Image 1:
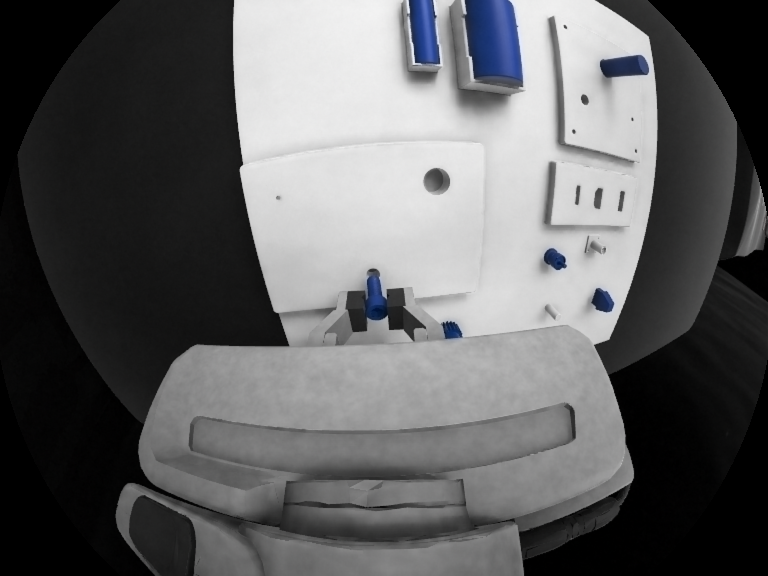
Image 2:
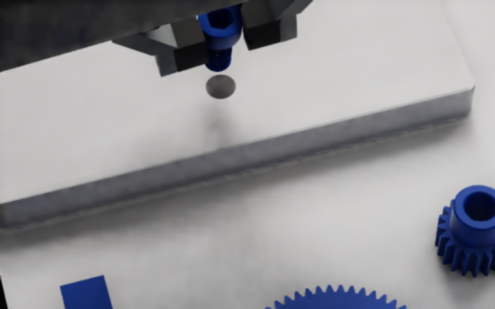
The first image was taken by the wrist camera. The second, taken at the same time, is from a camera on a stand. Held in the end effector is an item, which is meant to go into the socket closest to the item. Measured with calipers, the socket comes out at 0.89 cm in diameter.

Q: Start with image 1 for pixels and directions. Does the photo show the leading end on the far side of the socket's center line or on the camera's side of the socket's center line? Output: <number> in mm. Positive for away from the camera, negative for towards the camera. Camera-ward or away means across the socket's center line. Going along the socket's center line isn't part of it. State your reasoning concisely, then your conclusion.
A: Image 1: leading end at (373, 280), socket at (373, 274)
Image 2: leading end at (217, 60), socket at (220, 86)
Let g be the gap along the axis, d the offset away from image 1's camera, and s the offset to the right in image 1
s ≈ -0.2 mm
In image 1 it looks 3.6 mm out along the axis: 0.44 g + 0.9 d = 3.6
In image 2 it looks 7.9 mm out along the axis: 0.59 g - 0.78 d + 0.21 s = 7.9
Solving: g = 11.4 mm, d = -1.6 mm
=> -1.6
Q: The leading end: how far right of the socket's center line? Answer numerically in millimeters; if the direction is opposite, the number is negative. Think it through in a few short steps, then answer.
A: Leading end at (373, 280), socket at (373, 274)
Gap along the axis ≈ 11.4 mm
Pushed straight in, it lands at (372, 272)
Its miss has a component of 0.3 px left
Scale that way ≈ 1.51 px/mm
Offset = 0.3 / 1.51 = 0.2 mm
=> -0.2
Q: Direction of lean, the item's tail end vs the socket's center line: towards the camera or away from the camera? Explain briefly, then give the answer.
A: Leading end at (373, 280)
20 mm back along its center line: (376, 302)
If it were straight, that would be at (375, 297)
The difference has a component of 6.3 px away from the camera
At about 1.51 px/mm, that's 6.3 / 1.51 = 4.2 mm
Its tail end leans asin(4.2 / 20) = 12° that way, so its leading end points towards the camera
=> away
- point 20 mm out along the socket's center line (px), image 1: (374, 289)
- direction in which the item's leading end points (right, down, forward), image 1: [-0.10, -0.65, 0.75]
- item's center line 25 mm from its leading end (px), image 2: (219, 22)
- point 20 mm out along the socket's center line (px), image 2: (218, 46)
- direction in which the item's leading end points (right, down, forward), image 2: [-0.05, 0.37, 0.93]
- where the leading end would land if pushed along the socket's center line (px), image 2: (218, 82)
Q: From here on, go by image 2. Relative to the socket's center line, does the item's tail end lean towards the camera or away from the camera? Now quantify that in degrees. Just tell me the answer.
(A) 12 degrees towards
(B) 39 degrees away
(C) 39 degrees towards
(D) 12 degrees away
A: A
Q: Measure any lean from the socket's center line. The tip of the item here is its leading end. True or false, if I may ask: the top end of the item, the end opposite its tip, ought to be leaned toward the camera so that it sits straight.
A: False
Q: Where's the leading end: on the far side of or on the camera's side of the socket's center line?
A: far side
